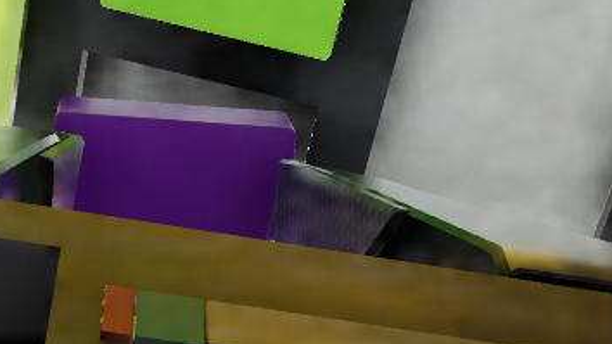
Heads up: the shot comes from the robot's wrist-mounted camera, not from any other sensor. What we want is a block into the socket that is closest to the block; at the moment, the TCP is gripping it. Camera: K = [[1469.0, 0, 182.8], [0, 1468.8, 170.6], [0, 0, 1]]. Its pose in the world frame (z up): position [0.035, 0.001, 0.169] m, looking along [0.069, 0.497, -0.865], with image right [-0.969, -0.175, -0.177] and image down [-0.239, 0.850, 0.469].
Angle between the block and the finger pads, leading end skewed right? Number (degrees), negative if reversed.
0
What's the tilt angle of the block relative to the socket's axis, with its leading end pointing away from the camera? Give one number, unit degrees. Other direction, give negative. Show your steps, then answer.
If it were straight, the block would be seen about 32° from end-on
It's seen about 15° from end-on
Its back end leans 32 - 15 = 17° towards the camera, so its leading end points away from the camera
Answer: 17
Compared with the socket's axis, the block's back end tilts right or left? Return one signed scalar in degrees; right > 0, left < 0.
6
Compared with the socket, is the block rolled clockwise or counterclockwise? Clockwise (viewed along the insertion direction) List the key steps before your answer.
Across its leading end, its midline runs from x=53, y=204 to x=277, y=220
Matched to the socket, that would run from x=54, y=192 to x=275, y=233
So it's rolled about 7° counterclockwise
Answer: Counterclockwise
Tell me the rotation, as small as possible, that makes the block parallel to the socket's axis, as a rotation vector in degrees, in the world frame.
[-17, 9, 0]
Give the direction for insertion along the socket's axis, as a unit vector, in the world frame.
[0.00, 0.00, -1.00]
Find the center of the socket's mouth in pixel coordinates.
x=179, y=181
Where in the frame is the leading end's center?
x=165, y=212
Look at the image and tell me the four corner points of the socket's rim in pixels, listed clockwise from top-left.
x=81, y=49, x=320, y=106, x=269, y=305, x=50, y=249
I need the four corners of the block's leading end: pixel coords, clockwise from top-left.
x=60, y=94, x=287, y=111, x=266, y=326, x=46, y=311
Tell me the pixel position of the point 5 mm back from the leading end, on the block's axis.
x=166, y=223
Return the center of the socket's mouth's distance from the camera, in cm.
18.6 cm
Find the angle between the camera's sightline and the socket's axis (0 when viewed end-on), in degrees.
31 degrees
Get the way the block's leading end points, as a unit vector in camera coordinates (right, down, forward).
[-0.03, -0.23, 0.97]
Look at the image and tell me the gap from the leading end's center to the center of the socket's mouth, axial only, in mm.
8.8 mm
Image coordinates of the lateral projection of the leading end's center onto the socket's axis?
x=166, y=215
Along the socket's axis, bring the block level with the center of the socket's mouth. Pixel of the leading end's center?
x=178, y=178
